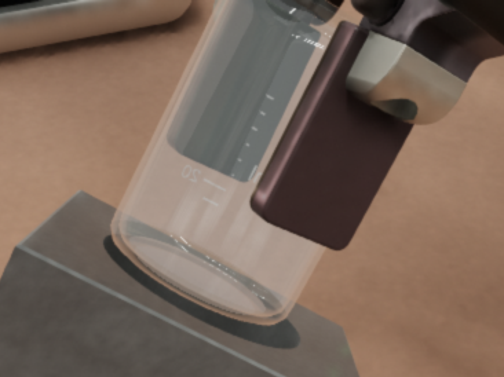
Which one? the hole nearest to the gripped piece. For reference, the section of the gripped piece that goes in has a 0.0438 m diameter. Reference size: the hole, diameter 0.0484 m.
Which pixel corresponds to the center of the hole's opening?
[205, 289]
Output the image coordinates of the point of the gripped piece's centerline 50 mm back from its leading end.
[303, 75]
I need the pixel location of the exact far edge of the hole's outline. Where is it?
[215, 268]
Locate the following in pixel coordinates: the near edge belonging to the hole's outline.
[192, 316]
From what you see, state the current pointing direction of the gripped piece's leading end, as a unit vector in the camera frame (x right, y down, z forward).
[-0.50, 0.83, 0.25]
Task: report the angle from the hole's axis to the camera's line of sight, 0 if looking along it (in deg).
76 degrees
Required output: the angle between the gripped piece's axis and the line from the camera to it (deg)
77 degrees
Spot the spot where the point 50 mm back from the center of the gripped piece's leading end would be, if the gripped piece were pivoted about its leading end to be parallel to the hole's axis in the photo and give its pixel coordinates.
[302, 75]
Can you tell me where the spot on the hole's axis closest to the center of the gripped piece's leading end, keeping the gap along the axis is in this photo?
[205, 288]
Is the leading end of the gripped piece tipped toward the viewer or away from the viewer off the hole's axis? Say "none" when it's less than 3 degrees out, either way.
none
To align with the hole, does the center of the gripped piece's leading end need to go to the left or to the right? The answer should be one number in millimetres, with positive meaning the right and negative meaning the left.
2.9
